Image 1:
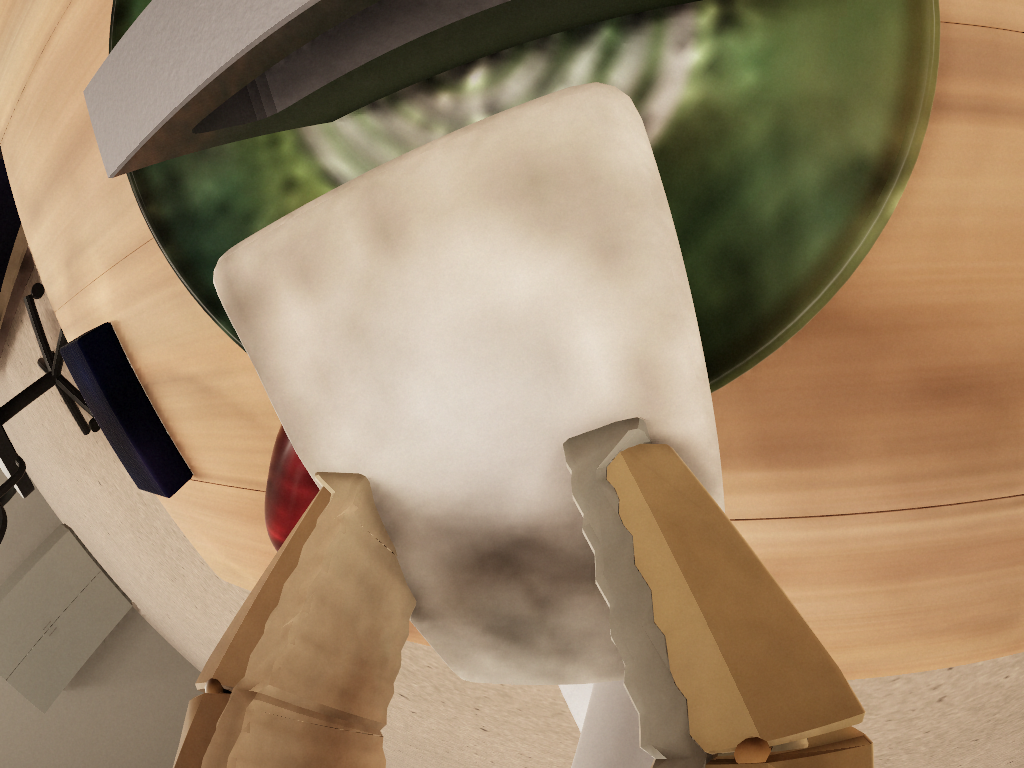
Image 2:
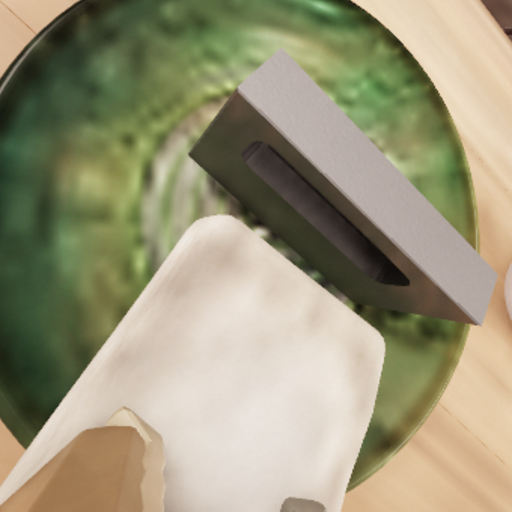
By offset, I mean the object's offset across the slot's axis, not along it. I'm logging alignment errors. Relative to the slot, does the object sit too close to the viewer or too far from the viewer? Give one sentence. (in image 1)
It sits too close to the viewer.
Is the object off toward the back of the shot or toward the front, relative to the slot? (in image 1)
Toward the front
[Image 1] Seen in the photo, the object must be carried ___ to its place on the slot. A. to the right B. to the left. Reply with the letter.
A
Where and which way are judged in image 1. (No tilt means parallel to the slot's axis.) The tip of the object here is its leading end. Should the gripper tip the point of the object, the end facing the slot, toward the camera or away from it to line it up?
Toward the camera
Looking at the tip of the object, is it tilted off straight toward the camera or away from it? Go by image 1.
Away
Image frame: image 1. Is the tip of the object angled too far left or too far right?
Too far left
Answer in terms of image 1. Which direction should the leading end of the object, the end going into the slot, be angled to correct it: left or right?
right
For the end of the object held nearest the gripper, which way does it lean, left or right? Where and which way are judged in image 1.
right
